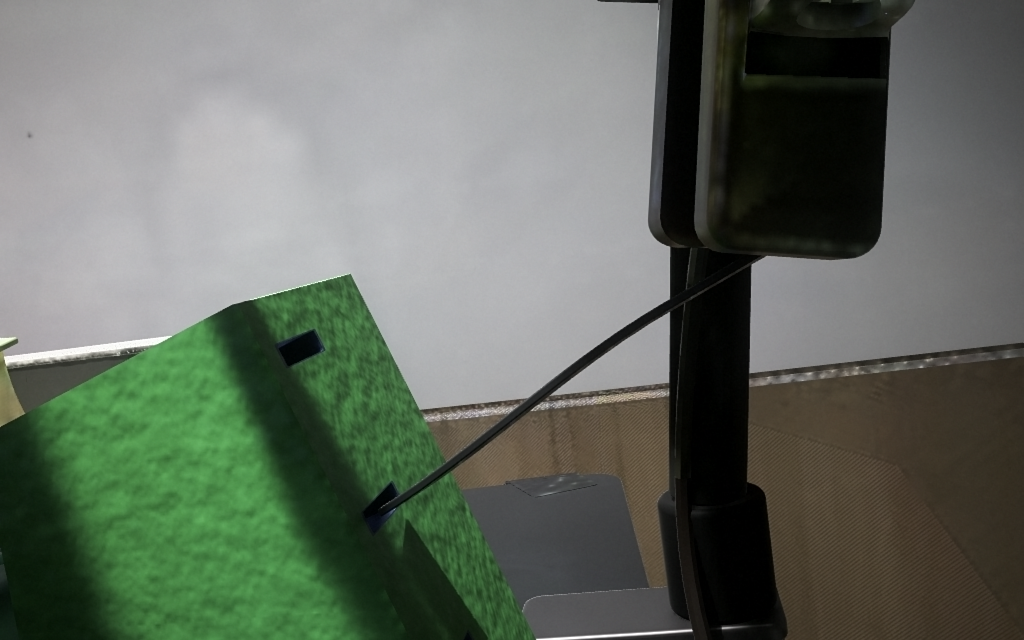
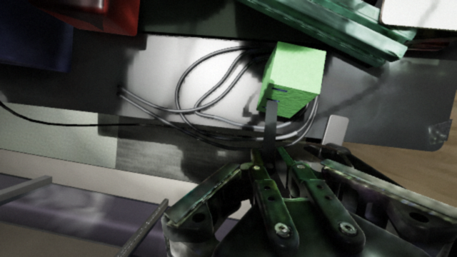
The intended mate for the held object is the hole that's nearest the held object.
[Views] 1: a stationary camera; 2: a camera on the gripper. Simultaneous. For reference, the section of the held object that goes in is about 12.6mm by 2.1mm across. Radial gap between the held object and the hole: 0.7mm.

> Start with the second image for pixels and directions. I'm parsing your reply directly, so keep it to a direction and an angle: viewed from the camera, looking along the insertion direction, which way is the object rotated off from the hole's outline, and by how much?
clockwise 8°

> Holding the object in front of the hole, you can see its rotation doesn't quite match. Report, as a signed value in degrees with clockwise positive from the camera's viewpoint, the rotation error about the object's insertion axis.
+8 degrees

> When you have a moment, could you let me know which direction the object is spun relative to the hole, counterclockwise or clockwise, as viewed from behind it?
Clockwise

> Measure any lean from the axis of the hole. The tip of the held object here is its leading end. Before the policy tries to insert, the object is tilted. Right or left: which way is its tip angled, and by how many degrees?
Left, 5 degrees

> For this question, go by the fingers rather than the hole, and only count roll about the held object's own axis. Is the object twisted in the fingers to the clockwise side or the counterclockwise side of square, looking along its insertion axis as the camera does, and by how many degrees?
the clockwise side, 11 degrees

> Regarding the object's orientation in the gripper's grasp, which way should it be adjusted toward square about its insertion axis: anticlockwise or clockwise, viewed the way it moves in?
Anticlockwise

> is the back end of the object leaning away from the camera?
no

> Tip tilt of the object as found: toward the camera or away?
As found, the tip is tilted 8° away from the camera.
